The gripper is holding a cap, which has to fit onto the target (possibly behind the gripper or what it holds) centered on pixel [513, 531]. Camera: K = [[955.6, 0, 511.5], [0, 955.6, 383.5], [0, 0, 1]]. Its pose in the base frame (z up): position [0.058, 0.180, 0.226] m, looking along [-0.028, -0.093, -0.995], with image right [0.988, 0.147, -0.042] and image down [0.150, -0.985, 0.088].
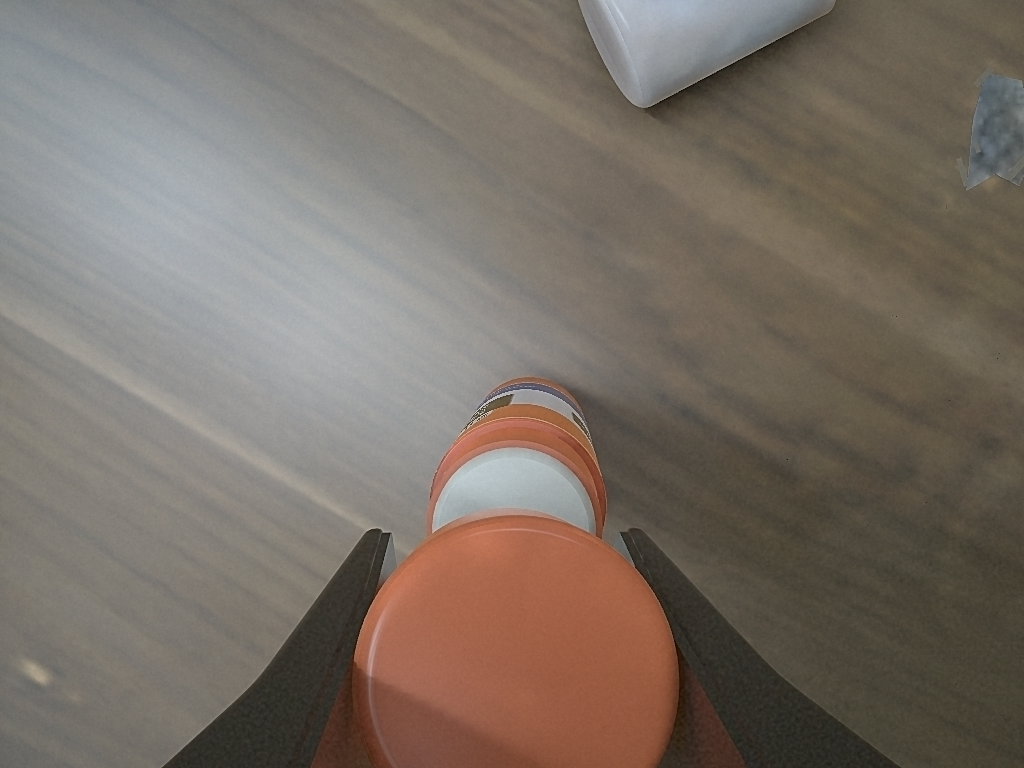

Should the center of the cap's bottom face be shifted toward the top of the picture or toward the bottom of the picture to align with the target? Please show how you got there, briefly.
Leading end at [508, 637], target at [513, 531]
Gap along the axis ≈ 30.3 mm
Pushed straight on, it lands at [518, 559]
Its miss has a component of 27.9 px toward the bottom of the picture
Scale that way ≈ 7.13 px/mm
Offset = 27.9 / 7.13 = 3.9 mm
=> up
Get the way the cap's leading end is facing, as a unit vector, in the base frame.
[-0.04, -0.20, -0.98]
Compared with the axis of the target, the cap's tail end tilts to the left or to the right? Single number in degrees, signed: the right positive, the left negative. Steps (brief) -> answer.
Leading end at [508, 637]
20 mm back along its center line: [515, 674]
If it were straight, that would be at [497, 719]
The difference has a component of 17.2 px to the right
At about 11.71 px/mm, that's 17.2 / 11.71 = 1.5 mm
Its tail end leans asin(1.5 / 20) = 4° that way, so its leading end points to the left
=> 4
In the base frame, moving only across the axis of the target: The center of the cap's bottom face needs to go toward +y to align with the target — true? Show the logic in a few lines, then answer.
Move to the right ≈ -0.7 mm, along [0.99, 0.15, 0.00]
Move toward the bottom of the picture ≈ -3.9 mm, along [0.15, -0.99, 0.00]
y: -0.7 × 0.15 + -3.9 × -0.99 = 3.8 mm
=> yes
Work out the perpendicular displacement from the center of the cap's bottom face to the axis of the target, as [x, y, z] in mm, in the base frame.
[-1.2, 3.8, 0.0]
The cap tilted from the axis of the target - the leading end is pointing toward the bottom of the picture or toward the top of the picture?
down
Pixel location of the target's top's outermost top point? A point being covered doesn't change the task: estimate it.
[513, 449]
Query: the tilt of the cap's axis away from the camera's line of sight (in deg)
9°
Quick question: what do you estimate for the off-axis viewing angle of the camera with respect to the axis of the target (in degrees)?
14°
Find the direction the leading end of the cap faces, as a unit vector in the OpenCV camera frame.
[-0.03, 0.11, 0.99]
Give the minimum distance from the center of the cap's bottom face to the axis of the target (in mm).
4.0 mm
